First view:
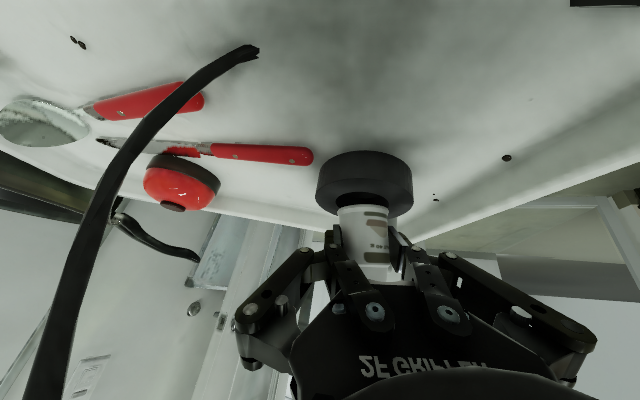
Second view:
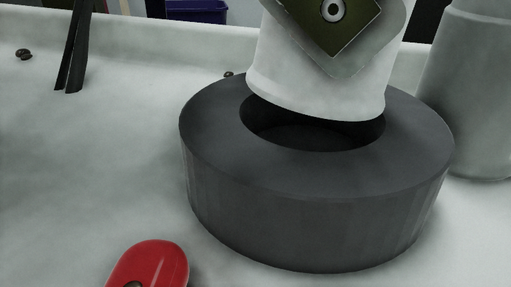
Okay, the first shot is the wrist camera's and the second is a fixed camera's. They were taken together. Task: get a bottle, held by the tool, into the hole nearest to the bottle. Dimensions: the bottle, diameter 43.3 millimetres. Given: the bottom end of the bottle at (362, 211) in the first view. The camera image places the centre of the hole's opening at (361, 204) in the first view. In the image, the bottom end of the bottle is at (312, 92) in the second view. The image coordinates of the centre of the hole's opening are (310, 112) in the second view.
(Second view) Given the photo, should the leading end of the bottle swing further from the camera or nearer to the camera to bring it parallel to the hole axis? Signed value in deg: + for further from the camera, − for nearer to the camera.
+7
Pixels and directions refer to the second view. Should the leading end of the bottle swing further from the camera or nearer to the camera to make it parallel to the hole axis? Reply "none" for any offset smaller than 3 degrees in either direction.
Further
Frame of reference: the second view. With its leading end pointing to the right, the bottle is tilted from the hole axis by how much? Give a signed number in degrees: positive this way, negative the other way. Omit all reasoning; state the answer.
-8
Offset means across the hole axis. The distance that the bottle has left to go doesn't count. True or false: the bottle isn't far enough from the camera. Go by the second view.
False
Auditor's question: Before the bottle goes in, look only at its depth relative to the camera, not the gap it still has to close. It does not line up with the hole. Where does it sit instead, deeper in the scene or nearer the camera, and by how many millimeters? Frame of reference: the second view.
Deeper in the scene, 1 mm
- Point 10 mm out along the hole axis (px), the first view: (360, 214)
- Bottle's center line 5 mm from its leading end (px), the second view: (317, 77)
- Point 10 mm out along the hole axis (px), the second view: (314, 82)
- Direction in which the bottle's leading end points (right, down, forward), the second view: [-0.17, 0.88, 0.45]
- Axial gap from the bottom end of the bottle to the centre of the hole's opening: 0.6 cm
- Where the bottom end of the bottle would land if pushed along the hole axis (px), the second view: (310, 110)
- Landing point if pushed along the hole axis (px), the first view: (362, 204)
